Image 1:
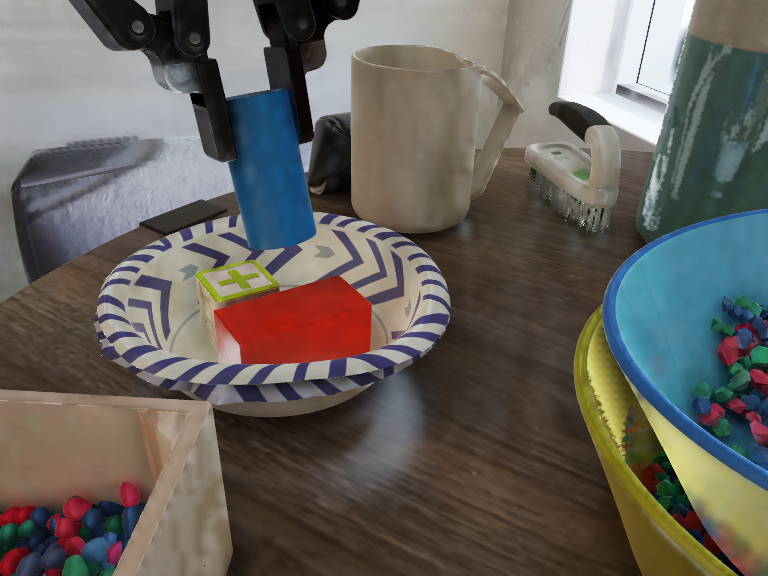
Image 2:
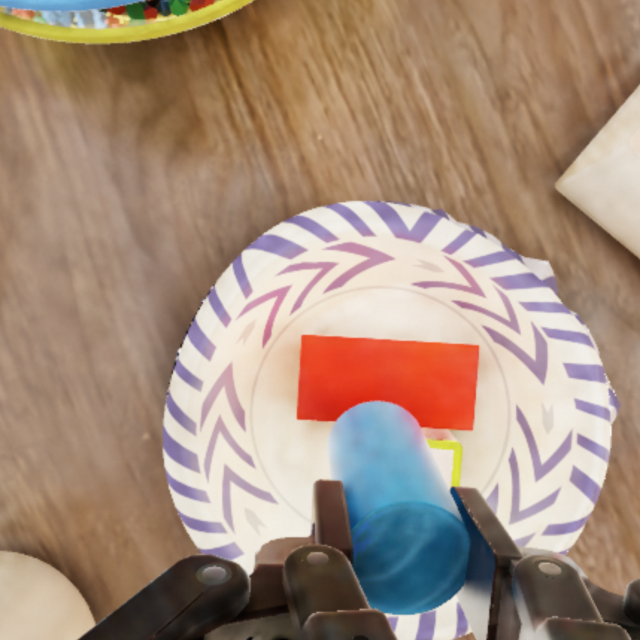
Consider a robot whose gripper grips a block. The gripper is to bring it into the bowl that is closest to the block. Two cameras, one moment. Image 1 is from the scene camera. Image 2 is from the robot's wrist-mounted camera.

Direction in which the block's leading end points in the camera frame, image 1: [0.16, 0.92, 0.35]
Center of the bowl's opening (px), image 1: x=279, y=279

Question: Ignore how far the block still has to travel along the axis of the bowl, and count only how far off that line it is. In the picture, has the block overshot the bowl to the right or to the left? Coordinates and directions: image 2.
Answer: It has overshot to the left.

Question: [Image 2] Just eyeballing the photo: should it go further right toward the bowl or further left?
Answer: It should go further right.
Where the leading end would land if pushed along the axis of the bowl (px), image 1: x=284, y=277
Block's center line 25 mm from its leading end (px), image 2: x=386, y=484
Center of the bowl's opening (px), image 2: x=380, y=433
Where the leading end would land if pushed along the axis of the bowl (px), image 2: x=371, y=434
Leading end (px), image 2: x=375, y=445
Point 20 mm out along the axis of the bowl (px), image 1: x=277, y=238

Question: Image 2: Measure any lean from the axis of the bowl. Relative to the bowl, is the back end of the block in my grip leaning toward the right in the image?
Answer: Yes

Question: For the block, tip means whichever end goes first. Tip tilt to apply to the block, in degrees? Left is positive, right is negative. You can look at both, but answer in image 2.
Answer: -3°
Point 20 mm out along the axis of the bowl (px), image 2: x=384, y=444
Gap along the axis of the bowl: 1.87 cm
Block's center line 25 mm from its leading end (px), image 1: x=269, y=181

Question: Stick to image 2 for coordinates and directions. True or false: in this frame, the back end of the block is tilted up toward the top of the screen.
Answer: False
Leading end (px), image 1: x=282, y=238

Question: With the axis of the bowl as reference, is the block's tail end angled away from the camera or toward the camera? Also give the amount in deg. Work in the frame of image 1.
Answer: Away, 11 degrees

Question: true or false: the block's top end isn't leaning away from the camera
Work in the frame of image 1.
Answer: false
